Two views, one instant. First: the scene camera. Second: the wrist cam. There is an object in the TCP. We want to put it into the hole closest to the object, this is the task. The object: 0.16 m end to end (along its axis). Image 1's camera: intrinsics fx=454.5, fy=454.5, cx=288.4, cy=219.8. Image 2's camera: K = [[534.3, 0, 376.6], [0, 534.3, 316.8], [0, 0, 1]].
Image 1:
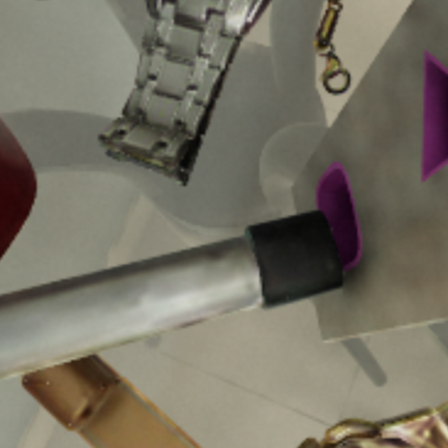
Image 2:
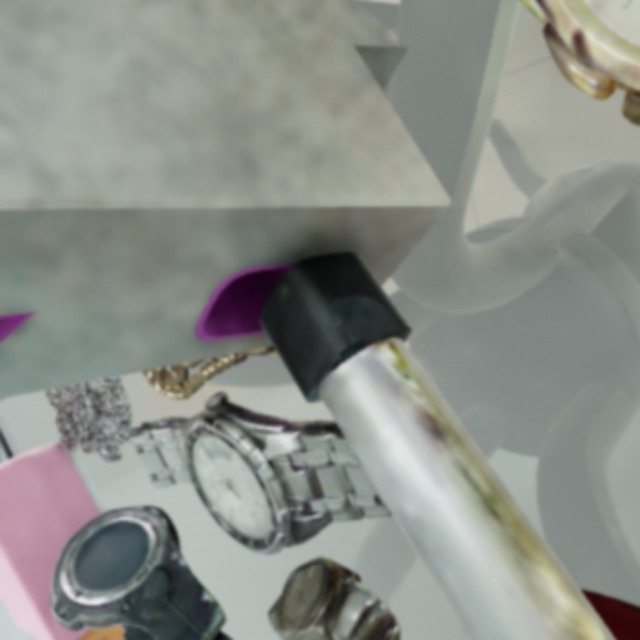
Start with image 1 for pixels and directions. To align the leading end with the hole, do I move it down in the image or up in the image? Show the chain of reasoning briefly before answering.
Leading end at [329, 249], hole at [336, 219]
Gap along the axis ≈ 0.5 mm
Pushed straight in, it lands at [332, 249]
Its miss has a component of 29.3 px down in the image
Scale that way ≈ 5.64 px/mm
Offset = 29.3 / 5.64 = 5.2 mm
Answer: Up
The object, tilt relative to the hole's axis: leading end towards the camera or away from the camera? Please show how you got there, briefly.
If it were straight, the object would be seen about 69° from end-on
It's seen about 73° from end-on
Its back end leans 73 - 69 = 4° away from the camera, so its leading end points towards the camera
Answer: Towards
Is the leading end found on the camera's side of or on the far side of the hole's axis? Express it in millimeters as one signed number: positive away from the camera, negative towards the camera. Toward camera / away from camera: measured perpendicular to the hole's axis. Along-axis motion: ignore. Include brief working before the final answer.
Image 1: leading end at [329, 249], hole at [336, 219]
Image 2: leading end at [306, 285], hole at [262, 303]
Let g be the gap along the axis, d the offset away from image 1's camera, and s the offset downward in image 1
s ≈ 5.2 mm
In image 1 it looks 1.8 mm out along the axis: 0.93 g + 0.38 d - 0.01 s = 1.8
In image 2 it looks 6.4 mm across the axis (right is positive): 0.72 d + 0.69 s = 6.4
Solving: g = 0.4 mm, d = 3.9 mm
Answer: 3.9
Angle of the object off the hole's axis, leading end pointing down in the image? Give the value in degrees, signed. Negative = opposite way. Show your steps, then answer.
Leading end at [329, 249]
50 mm back along its center line: [33, 328]
If it were straight, that would be at [20, 293]
The difference has a component of 38.2 px down in the image
At about 6.56 px/mm, that's 38.2 / 6.56 = 5.8 mm
Its back end leans asin(5.8 / 50) = 7° that way, so its leading end points up in the image
Answer: -7
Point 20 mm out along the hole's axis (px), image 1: [222, 233]
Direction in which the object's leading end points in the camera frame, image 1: [0.95, -0.23, 0.23]
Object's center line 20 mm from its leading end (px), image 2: [385, 404]
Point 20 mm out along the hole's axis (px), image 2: [319, 435]
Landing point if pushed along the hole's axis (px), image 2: [304, 282]
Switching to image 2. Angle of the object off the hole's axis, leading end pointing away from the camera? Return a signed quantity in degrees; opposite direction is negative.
2
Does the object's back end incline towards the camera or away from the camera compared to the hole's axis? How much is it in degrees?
2 degrees towards
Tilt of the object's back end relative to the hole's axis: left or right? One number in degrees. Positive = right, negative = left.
7
